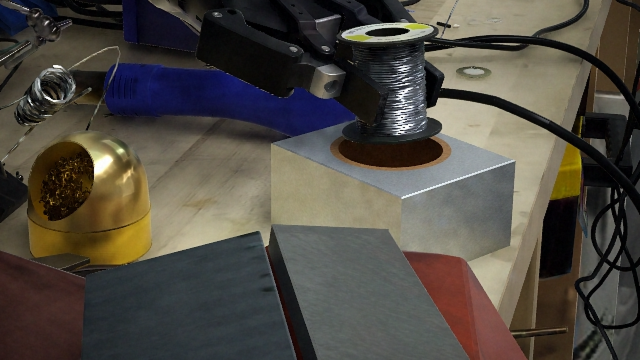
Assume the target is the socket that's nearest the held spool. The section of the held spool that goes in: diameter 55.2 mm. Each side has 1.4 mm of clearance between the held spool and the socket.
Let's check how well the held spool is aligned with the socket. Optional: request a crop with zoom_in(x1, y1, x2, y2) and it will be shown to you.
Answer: zoom_in(240, 0, 490, 250)
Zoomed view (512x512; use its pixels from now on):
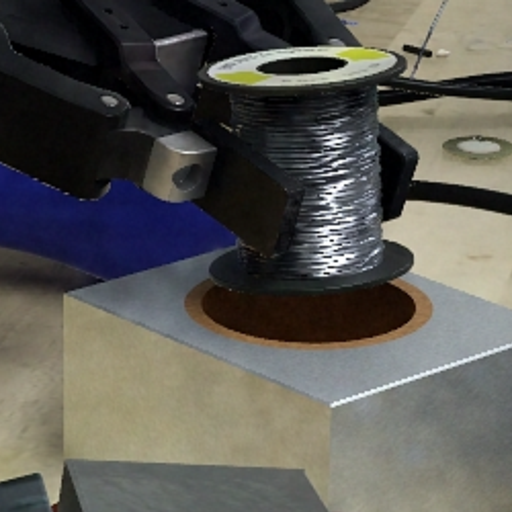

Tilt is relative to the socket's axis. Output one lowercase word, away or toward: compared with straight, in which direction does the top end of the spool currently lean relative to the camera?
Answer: away

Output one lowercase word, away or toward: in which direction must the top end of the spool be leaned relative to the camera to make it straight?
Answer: toward

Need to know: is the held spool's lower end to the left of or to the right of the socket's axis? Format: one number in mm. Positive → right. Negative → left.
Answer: +0.5

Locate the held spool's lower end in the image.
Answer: (311, 268)

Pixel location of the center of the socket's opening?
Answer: (308, 304)

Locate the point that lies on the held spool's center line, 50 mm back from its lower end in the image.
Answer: (300, 85)

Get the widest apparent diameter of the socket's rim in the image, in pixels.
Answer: 214 px

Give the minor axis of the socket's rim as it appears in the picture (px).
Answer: 74 px

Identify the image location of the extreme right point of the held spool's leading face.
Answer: (414, 262)

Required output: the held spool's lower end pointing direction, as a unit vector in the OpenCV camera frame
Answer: [0.07, 0.95, 0.29]

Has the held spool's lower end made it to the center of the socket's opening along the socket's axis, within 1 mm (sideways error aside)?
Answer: No

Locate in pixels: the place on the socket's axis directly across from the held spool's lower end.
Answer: (309, 267)

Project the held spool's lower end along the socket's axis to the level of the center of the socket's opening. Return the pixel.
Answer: (310, 305)
